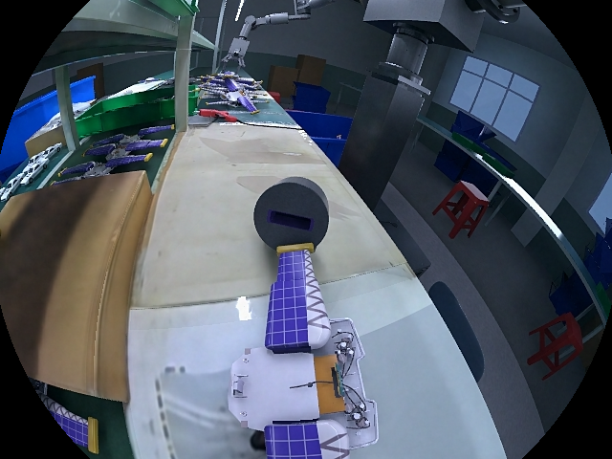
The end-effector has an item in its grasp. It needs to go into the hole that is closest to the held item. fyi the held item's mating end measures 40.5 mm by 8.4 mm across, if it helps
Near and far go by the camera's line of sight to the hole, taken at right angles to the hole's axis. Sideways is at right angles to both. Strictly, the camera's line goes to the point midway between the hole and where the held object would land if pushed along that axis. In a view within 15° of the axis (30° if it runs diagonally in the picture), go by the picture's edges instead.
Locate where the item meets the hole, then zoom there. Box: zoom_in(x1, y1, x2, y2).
zoom_in(180, 170, 370, 360)
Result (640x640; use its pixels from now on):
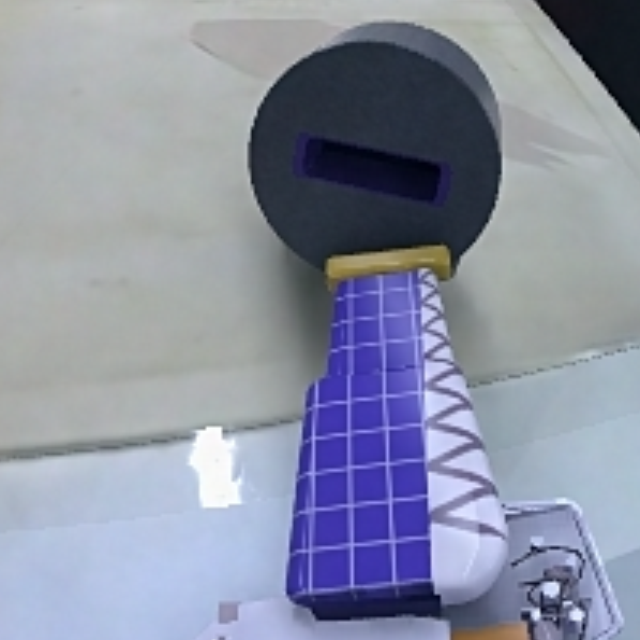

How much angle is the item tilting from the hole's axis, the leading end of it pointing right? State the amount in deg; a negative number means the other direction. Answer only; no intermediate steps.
-15

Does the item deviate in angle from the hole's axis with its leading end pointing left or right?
Left

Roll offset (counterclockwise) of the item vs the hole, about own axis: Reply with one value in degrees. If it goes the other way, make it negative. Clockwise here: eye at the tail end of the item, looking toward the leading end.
+15

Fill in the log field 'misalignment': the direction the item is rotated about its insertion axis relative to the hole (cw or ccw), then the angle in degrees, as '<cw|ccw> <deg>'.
ccw 15

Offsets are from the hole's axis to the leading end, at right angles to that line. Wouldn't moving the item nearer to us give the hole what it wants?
Yes

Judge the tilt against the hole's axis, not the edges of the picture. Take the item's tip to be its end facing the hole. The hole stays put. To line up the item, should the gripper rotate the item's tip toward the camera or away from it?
Rotate the tip 10° away from the camera.

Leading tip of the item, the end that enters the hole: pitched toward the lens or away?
Toward the lens

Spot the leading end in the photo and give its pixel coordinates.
(387, 258)

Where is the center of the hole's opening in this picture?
(370, 170)

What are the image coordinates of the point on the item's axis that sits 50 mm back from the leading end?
(394, 373)

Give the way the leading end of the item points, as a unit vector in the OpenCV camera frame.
[-0.08, -0.58, 0.81]

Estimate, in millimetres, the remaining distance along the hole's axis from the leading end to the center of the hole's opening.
Hard to tell from this far: about 0 to 18 mm. A closer look would settle it.

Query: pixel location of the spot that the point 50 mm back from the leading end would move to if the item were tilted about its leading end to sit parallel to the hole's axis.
(361, 338)

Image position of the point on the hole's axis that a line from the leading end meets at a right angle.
(367, 177)

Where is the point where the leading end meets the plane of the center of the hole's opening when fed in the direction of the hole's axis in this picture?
(390, 249)
